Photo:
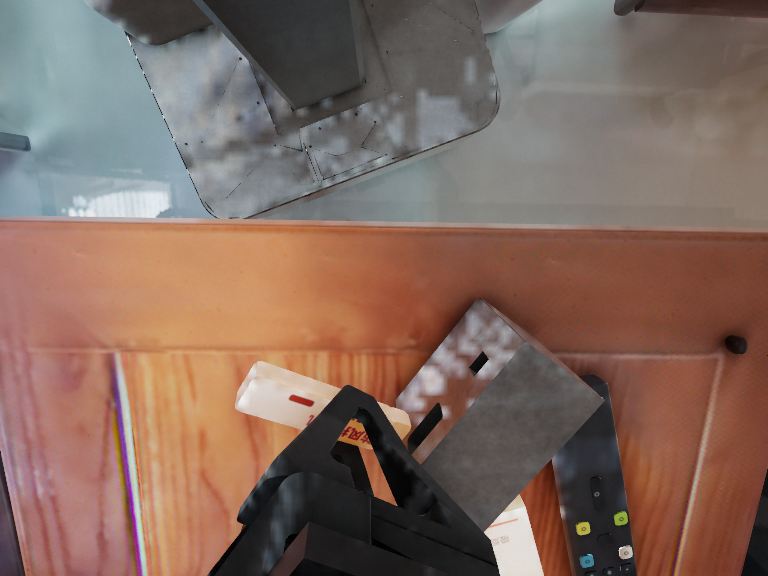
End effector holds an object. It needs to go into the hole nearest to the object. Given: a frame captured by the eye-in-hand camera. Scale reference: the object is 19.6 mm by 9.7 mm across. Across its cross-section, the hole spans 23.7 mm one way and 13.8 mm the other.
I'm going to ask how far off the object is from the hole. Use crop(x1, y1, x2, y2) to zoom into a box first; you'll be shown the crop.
crop(230, 310, 450, 530)
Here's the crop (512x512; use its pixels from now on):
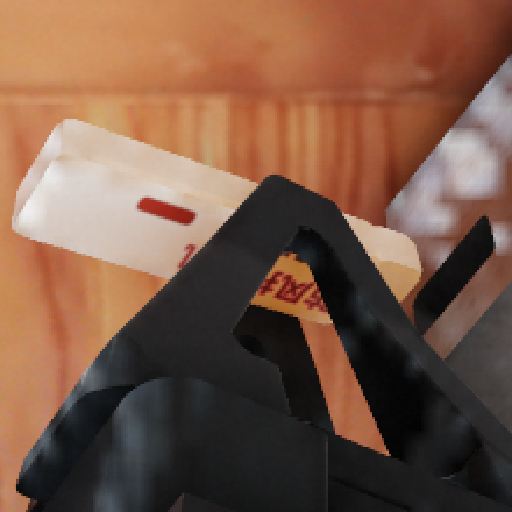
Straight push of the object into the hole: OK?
No. Swing the object's tail end 13° up in the image and 13° away from the camera, pivoting on its leading end. Roll it 9° counterclockwise, as seen from its tail end. Shift the object 7.9 mm up in the image and 7.3 mm toward the camera. Then push it straight in.
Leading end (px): [395, 288]
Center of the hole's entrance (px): [452, 275]
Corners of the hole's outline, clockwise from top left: [486, 211], [497, 247], [417, 343], [411, 300]
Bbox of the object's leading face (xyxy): [367, 242, 426, 332]
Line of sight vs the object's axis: 58°
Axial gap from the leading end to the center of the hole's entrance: 5.6 mm
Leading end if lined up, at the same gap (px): [428, 259]
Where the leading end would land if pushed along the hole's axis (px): [418, 303]
